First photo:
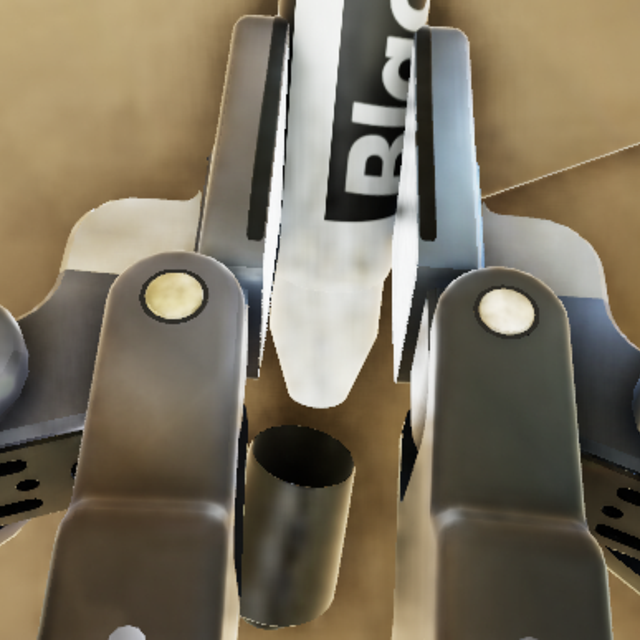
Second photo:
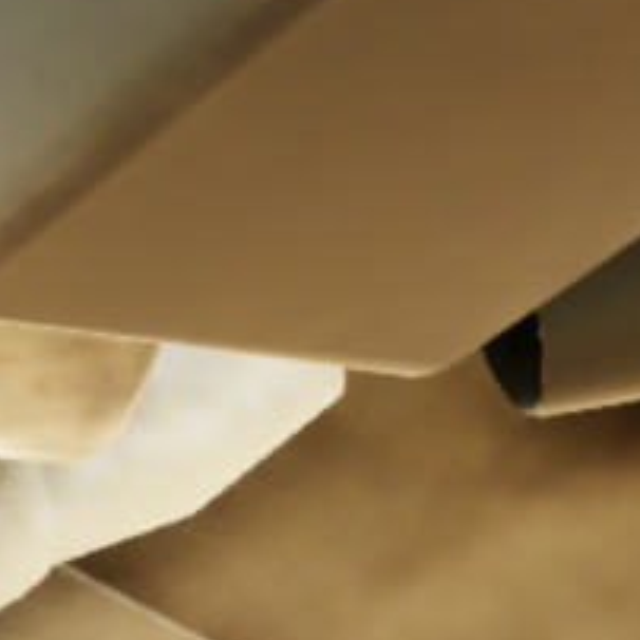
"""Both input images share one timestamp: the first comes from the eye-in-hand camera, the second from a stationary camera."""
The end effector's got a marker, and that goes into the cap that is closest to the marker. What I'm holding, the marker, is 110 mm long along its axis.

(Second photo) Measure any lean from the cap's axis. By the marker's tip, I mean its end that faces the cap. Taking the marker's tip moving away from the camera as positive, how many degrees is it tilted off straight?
6°
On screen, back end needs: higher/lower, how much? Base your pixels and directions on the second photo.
Higher, 5°
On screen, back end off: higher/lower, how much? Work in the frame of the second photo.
Lower, 5°
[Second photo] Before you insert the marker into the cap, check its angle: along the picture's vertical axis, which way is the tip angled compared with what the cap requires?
Up
